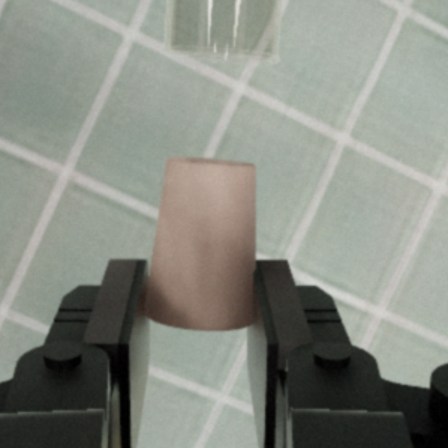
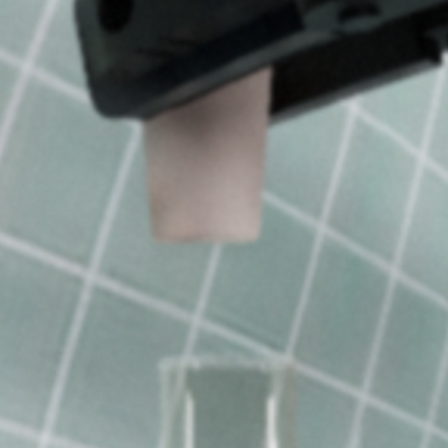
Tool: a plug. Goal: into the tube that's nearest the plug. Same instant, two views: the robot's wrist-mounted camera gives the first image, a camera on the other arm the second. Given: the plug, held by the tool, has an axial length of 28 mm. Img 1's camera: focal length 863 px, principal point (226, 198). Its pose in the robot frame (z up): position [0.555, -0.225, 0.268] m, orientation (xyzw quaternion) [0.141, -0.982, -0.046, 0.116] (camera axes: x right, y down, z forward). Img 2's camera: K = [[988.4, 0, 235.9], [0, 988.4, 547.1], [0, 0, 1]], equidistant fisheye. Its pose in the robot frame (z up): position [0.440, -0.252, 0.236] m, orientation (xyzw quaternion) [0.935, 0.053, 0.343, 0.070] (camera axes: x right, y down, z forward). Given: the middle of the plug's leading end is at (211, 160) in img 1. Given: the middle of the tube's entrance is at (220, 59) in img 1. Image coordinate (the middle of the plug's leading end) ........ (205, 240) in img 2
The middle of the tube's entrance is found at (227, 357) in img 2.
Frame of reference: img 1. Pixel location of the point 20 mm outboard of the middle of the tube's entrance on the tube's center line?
(212, 180)

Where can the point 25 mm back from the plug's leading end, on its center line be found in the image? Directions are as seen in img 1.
(200, 303)

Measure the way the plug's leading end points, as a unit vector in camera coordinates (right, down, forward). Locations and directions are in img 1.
[0.08, -0.99, -0.09]

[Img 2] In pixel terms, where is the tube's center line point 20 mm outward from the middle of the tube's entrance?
(224, 218)

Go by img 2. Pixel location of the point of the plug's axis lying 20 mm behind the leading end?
(204, 105)

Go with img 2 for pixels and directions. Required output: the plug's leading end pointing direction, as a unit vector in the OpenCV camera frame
[0.01, 0.97, 0.24]

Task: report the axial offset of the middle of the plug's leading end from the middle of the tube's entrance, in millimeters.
17.0 mm

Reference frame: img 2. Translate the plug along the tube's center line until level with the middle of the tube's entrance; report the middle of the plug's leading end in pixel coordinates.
(208, 357)

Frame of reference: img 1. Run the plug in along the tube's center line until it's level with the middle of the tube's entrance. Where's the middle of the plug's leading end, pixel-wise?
(218, 60)

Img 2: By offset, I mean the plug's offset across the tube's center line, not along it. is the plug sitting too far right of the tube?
no

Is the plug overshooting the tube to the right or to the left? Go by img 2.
left

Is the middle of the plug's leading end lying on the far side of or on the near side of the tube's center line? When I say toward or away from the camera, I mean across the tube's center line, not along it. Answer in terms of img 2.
far side

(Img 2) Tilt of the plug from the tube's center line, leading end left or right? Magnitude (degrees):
left, 1°
